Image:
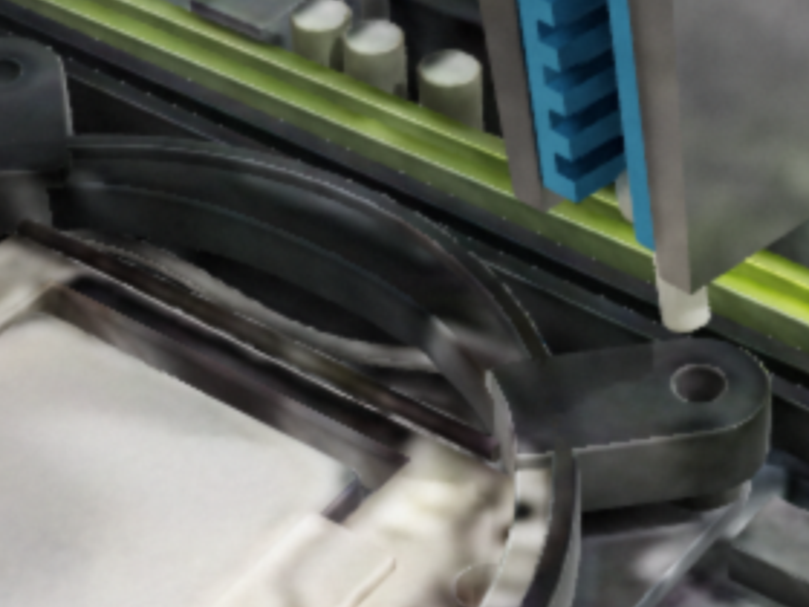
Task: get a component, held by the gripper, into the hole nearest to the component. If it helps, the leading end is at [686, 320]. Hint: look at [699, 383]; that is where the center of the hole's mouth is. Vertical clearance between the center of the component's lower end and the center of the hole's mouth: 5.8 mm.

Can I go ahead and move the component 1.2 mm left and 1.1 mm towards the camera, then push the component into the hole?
Not yet. That move goes the wrong way. Tilt the component's top 6° right and 3° towards the camera, pivoting on its leading end. Shift the component 1.2 mm right and 1.1 mm towards the camera. Then push it straight in.

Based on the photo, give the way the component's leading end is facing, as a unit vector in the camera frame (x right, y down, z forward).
[0.13, 0.80, 0.59]

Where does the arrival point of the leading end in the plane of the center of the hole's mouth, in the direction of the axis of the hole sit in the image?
[684, 373]
